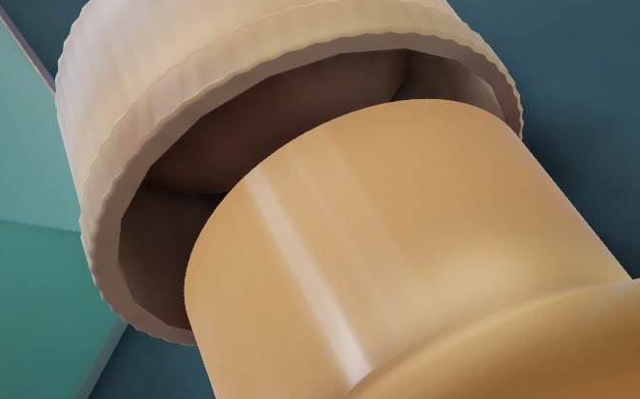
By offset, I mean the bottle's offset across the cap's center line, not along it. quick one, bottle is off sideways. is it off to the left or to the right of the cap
to the right
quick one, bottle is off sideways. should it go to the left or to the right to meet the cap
to the left
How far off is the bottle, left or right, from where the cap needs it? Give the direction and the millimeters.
1.8 mm right
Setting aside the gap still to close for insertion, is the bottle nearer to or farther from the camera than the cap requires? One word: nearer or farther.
farther
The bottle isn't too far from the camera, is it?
Yes, it is.
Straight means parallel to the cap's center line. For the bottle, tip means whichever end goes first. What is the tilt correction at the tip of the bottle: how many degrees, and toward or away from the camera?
5.7° toward the camera
